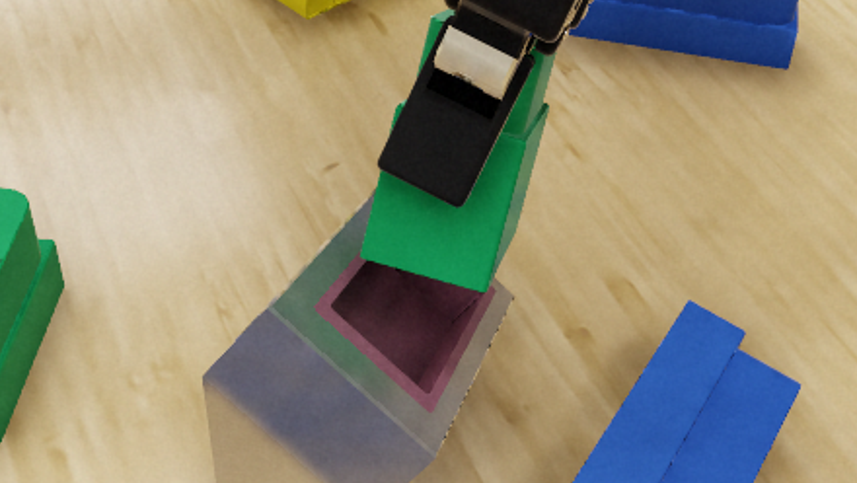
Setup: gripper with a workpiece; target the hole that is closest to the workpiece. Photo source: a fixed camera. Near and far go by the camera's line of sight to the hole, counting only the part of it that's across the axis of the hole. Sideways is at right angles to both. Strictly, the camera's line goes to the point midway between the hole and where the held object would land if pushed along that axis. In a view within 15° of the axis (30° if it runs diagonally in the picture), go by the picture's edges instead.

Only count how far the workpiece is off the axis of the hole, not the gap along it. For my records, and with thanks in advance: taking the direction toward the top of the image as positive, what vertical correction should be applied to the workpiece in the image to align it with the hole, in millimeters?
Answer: -4.6 mm
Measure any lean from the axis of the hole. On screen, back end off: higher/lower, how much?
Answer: Higher, 29°
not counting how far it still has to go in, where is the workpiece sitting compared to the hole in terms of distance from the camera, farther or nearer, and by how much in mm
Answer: farther, 2.1 mm
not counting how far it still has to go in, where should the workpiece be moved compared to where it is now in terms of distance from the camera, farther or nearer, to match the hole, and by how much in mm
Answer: nearer, 2.1 mm
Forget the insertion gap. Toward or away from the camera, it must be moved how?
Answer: Toward the camera
